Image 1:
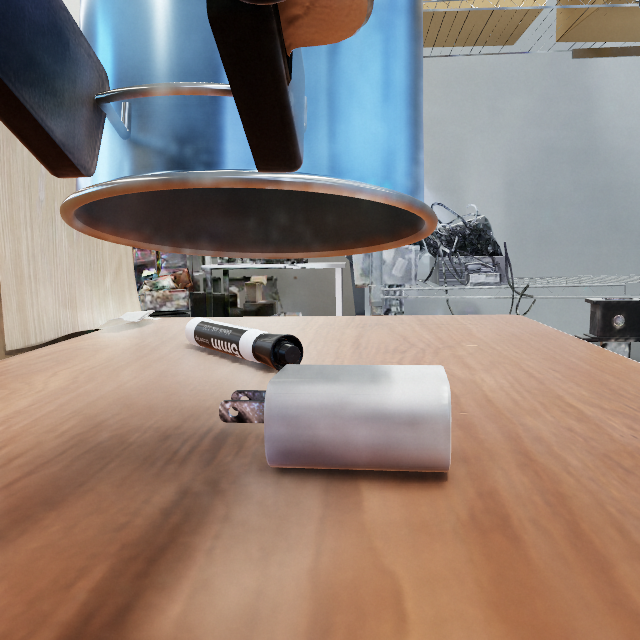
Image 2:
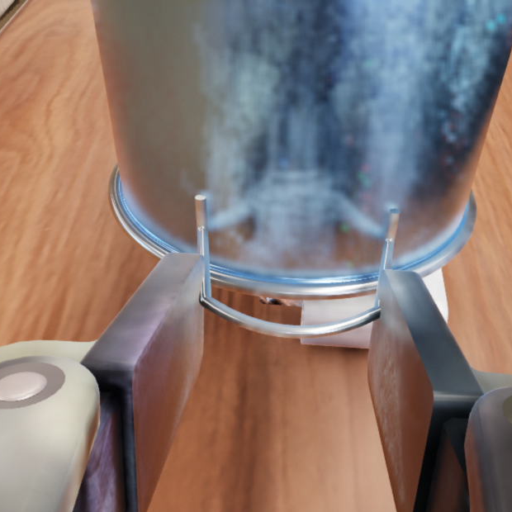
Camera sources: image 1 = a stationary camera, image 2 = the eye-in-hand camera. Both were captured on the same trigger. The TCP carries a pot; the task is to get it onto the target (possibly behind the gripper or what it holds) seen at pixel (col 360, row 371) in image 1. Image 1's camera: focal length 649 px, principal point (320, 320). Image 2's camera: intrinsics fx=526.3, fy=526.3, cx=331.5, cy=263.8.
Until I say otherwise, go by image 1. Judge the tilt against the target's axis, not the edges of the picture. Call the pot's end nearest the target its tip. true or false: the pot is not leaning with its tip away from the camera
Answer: true
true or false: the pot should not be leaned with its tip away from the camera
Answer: false
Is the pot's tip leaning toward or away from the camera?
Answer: It's leaning toward the camera.
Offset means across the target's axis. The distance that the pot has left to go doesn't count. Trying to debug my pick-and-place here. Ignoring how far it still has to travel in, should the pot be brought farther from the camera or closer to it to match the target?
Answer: Farther
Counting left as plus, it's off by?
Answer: 28.2 mm
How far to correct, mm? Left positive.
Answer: -28.2 mm
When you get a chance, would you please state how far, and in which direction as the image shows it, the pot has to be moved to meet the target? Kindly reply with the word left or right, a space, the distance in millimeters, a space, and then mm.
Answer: right 28.2 mm
